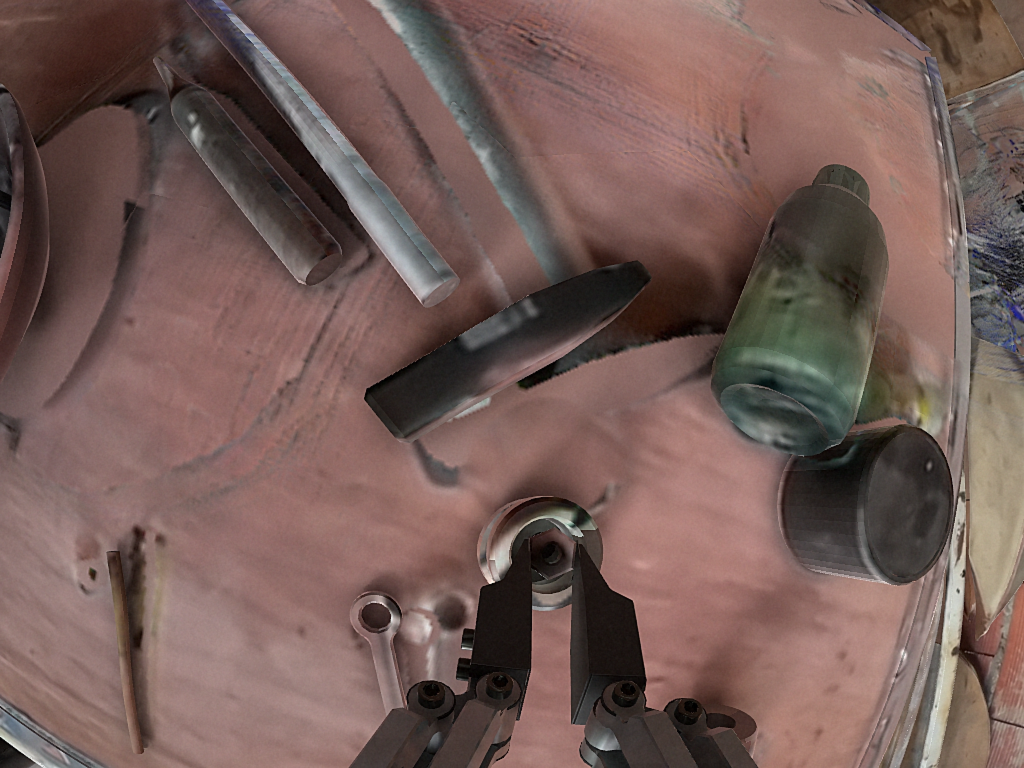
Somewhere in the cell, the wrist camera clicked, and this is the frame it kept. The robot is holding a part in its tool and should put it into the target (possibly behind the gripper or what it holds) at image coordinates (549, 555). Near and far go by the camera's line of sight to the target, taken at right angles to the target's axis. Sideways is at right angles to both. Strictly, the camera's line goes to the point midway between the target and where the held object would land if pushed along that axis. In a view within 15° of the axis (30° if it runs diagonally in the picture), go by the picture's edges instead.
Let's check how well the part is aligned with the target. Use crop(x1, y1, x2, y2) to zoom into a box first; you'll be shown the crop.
crop(470, 450, 610, 590)
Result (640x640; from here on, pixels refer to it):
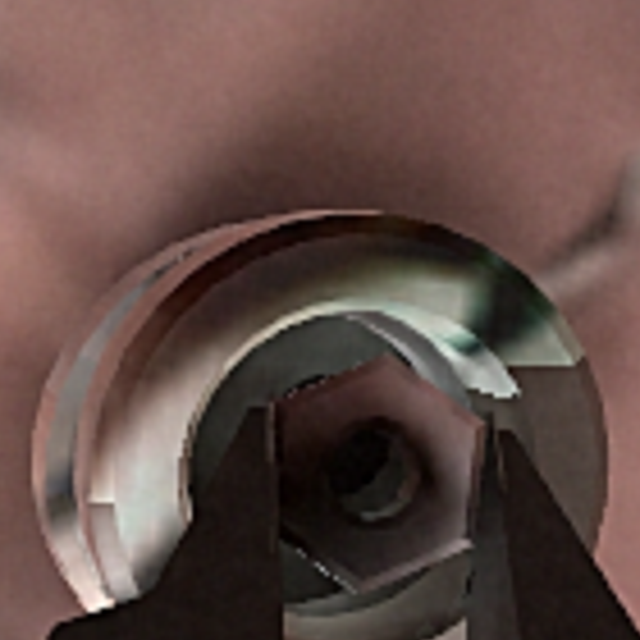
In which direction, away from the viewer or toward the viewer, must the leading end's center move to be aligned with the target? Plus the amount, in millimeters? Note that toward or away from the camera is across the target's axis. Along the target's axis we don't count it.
1.6 mm away
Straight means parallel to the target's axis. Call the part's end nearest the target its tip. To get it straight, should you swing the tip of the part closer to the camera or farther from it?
closer
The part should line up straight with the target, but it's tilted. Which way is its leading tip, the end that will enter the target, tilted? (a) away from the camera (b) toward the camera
a
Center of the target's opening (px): (361, 480)
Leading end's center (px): (360, 472)
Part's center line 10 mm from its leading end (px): (375, 473)
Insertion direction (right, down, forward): [-0.17, 0.18, 0.97]
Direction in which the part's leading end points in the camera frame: [-0.03, 0.30, 0.95]
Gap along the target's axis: 4.4 mm
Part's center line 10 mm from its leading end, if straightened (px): (397, 492)
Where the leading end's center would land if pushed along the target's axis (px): (345, 464)
